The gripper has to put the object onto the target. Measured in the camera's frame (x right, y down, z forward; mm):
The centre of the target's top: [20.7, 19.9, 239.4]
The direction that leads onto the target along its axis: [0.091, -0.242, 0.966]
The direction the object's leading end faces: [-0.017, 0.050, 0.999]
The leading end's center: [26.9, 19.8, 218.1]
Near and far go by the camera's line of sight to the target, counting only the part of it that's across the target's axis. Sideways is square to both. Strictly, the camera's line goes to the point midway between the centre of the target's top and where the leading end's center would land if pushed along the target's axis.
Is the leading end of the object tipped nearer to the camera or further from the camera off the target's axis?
further
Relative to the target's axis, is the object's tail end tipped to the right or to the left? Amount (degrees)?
7 degrees right
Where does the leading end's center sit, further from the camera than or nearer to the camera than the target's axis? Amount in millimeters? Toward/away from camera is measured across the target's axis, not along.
4.8 mm nearer
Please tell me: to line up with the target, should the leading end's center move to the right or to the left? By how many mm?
8.4 mm left
